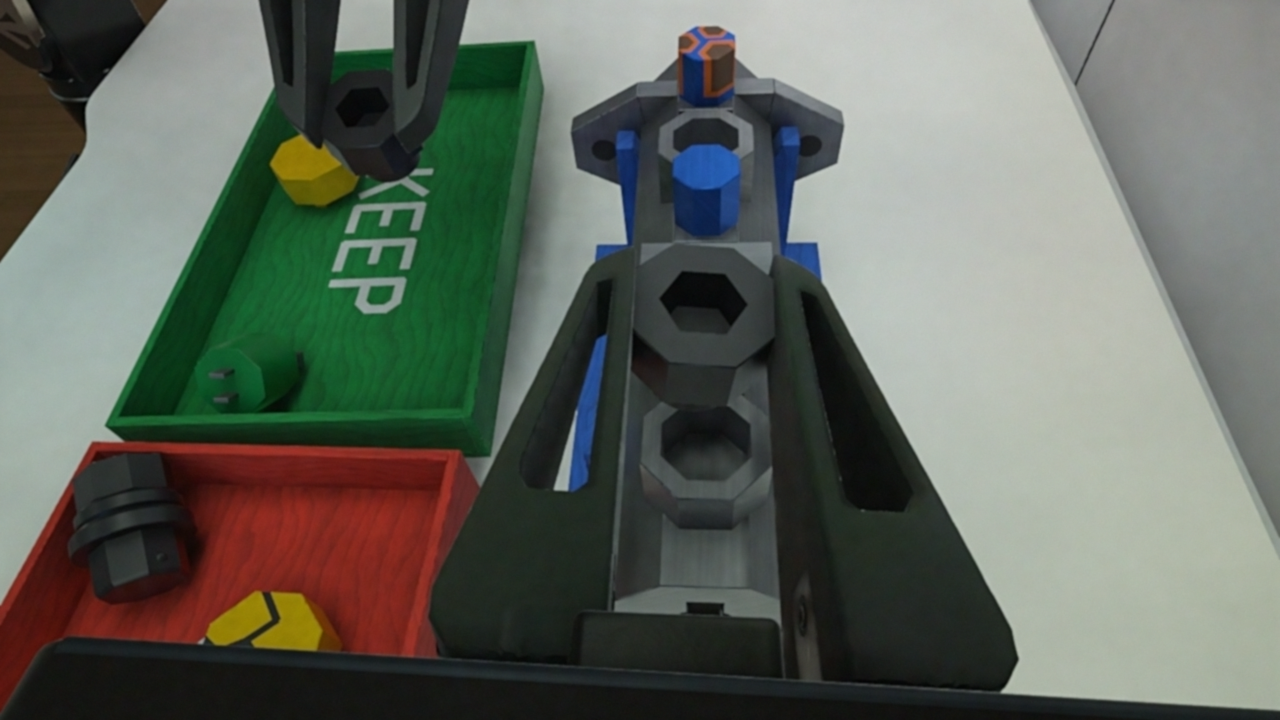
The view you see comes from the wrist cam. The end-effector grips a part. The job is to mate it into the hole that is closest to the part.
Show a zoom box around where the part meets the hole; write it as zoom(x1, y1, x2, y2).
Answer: zoom(550, 300, 860, 610)
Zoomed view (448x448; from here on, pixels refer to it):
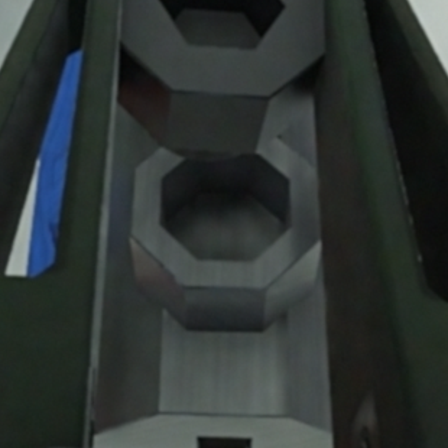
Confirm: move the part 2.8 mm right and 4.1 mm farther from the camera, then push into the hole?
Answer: Not yet. That move goes the wrong way. Tilt the part's rear end 6.2° left, pivoting on its leading end. Shift the part 2.8 mm right and 4.1 mm closer to the camera. Then guide it straight in.
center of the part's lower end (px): (203, 105)
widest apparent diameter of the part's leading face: 132 px
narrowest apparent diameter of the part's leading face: 109 px
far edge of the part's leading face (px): (203, 52)
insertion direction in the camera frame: [0.07, 0.58, 0.81]
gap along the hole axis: 17.6 mm
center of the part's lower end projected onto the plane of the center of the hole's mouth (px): (204, 176)
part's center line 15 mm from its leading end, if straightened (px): (201, 32)
